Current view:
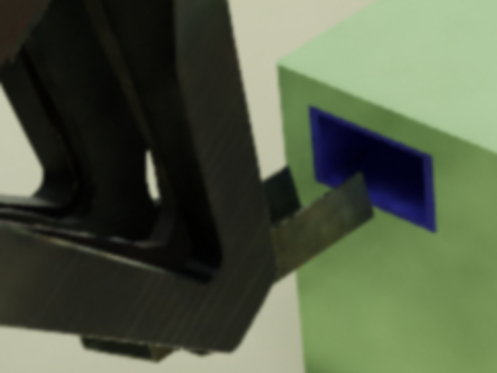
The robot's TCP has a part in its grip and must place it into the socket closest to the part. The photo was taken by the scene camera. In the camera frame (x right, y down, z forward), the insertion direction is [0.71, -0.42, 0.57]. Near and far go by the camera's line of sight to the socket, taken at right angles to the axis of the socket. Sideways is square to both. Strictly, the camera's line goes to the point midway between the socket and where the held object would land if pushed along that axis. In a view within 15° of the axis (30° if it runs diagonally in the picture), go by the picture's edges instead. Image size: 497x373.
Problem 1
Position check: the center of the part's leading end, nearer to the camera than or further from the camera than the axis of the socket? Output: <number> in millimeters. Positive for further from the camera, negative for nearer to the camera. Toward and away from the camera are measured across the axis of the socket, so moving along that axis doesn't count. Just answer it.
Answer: 4.3
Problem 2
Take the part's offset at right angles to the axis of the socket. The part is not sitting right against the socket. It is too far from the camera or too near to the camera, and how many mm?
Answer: Too far from the camera, by 4.3 mm.
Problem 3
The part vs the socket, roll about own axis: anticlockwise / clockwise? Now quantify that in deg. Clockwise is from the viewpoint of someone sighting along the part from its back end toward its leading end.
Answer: anticlockwise, 17 degrees
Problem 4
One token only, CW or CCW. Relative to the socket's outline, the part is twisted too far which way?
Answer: CCW
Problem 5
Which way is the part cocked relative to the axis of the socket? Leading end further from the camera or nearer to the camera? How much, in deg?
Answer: further, 1 degree
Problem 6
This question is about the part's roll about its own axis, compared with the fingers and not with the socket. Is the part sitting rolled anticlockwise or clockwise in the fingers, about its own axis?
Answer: anticlockwise
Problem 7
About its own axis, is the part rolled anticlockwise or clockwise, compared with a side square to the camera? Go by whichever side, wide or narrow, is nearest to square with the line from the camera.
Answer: clockwise
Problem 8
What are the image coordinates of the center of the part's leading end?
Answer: (330, 190)
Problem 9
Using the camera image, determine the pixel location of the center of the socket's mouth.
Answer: (371, 168)
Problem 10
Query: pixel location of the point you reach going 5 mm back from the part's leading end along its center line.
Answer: (299, 210)
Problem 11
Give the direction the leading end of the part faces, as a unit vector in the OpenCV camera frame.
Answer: [0.70, -0.41, 0.58]
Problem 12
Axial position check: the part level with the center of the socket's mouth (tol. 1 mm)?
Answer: no
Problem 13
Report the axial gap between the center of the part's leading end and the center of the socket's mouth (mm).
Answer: 3.3 mm
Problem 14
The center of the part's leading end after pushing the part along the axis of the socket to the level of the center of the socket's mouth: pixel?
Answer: (349, 177)
